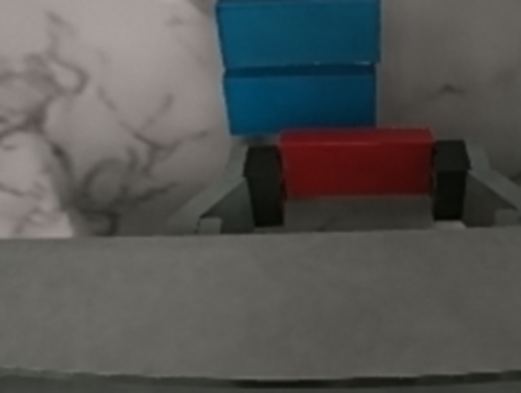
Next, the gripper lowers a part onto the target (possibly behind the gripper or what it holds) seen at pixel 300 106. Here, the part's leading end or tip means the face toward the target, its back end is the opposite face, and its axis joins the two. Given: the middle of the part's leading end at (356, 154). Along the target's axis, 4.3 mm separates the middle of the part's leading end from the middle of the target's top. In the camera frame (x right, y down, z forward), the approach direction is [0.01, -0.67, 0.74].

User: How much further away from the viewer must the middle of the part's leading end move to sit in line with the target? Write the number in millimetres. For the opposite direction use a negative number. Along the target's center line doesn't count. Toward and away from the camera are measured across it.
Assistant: -13.7

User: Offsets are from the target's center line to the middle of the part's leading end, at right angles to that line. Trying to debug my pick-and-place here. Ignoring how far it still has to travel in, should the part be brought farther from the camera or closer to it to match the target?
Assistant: Closer

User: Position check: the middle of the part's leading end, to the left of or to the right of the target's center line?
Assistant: right

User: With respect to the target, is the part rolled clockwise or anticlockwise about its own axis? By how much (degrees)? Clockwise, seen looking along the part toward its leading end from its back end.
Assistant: 0 deg

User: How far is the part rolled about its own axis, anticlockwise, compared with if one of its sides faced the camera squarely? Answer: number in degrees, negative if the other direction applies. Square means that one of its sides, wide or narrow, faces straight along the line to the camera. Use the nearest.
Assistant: -1
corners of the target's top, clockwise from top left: (220, 78), (377, 74), (376, 133), (229, 136)
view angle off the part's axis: 38 deg
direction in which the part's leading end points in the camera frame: [0.02, -0.66, 0.75]
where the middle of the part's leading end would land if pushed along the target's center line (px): (355, 145)
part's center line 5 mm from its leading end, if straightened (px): (356, 165)
